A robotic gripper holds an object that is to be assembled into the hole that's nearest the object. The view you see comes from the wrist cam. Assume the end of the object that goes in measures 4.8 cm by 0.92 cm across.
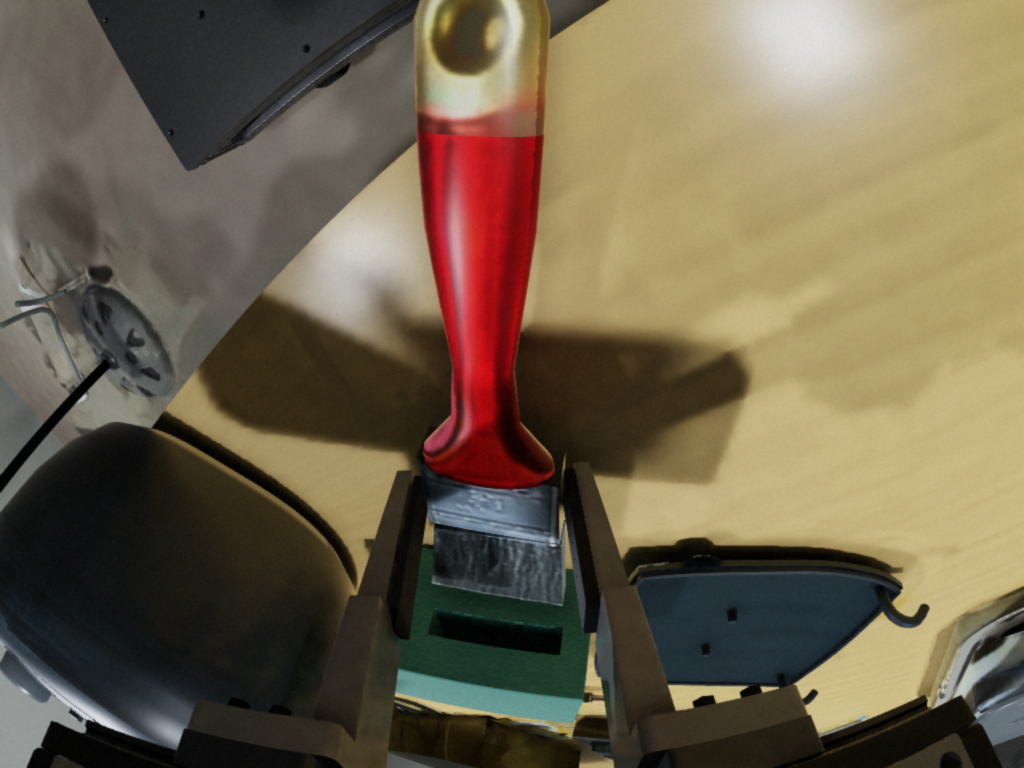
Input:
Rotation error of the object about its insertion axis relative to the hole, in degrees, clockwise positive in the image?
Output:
+2
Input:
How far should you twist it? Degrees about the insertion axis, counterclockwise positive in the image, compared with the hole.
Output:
+2
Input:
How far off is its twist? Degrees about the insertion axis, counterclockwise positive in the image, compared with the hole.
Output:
-2
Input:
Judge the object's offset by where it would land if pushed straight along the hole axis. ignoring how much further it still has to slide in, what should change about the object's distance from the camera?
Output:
make it closer
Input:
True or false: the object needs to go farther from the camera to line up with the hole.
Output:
False
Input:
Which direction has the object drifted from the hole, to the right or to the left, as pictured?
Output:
It has drifted to the right.
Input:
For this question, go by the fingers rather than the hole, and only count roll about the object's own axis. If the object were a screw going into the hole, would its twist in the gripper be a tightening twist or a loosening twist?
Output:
It would be a tightening twist of 13 degrees.
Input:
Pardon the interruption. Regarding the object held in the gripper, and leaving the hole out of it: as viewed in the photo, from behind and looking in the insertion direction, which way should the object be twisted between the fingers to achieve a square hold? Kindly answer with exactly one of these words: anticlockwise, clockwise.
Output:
anticlockwise
